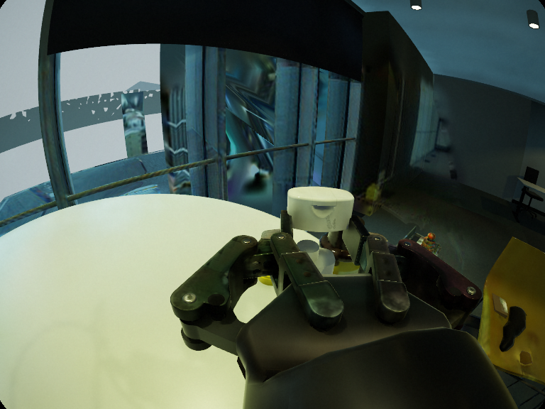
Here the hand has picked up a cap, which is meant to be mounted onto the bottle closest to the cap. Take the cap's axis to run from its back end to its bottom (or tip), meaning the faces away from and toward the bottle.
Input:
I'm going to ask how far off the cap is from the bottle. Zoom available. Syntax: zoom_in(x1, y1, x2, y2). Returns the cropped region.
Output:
zoom_in(260, 180, 360, 280)
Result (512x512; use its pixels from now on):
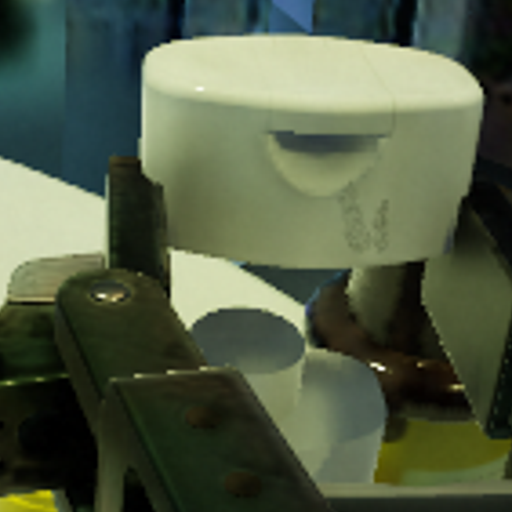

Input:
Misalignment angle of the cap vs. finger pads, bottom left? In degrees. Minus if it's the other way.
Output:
-1

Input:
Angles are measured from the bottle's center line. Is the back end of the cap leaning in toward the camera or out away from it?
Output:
away

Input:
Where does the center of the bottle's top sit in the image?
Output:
(247, 338)

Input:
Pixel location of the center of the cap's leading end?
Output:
(299, 220)

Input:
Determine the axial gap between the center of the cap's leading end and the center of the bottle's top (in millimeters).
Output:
21.1 mm

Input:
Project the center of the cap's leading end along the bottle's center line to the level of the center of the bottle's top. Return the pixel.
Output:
(284, 342)

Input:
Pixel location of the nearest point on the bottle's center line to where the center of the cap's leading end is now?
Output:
(259, 216)
